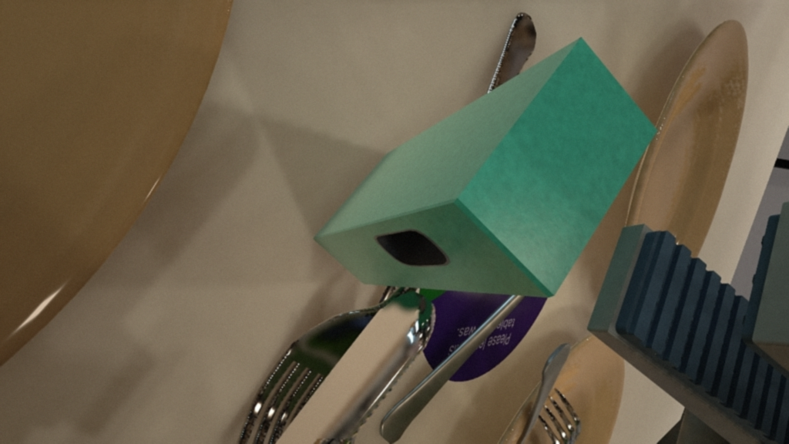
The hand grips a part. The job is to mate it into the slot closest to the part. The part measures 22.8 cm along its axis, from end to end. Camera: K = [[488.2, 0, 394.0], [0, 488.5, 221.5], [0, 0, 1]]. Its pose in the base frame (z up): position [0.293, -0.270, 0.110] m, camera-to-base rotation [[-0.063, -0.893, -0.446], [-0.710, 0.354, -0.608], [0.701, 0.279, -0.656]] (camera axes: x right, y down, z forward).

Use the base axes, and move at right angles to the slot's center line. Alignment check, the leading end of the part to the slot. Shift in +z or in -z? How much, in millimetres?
6 mm -z
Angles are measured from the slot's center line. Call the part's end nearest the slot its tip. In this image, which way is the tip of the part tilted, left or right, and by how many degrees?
Right, 2 degrees
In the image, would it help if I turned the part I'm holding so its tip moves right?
No
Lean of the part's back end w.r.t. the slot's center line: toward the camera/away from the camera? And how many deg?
9° away
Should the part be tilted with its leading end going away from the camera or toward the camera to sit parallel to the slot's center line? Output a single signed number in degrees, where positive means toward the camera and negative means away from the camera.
-9
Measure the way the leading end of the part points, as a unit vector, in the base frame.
[0.56, -0.82, 0.12]
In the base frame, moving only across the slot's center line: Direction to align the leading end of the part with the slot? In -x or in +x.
+x
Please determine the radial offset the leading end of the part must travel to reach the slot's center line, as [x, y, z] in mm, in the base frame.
[4.1, 2.2, -6.3]
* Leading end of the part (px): (424, 298)
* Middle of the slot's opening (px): (409, 249)
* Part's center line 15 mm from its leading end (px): (373, 361)
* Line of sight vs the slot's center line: 73°
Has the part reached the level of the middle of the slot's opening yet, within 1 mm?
No
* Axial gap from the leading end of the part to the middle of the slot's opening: 6 mm
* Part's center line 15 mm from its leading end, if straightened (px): (376, 364)
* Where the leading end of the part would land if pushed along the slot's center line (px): (442, 273)
